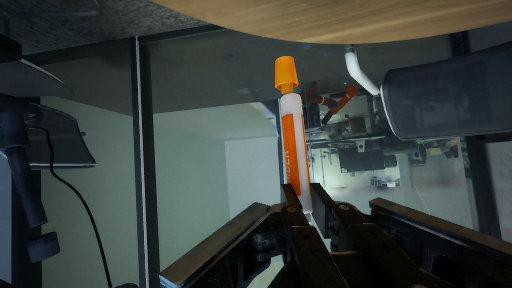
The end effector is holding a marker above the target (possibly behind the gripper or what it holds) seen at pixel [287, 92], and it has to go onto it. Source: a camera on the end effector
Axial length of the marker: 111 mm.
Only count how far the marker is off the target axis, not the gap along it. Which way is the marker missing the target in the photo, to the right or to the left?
It's missing it to the right.

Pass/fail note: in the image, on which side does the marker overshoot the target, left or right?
Right

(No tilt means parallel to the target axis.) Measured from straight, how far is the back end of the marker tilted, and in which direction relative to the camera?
12.0°, toward the camera

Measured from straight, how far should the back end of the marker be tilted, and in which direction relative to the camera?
12.0°, away from the camera

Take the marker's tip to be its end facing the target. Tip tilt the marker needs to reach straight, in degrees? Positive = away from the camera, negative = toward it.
-12.0°
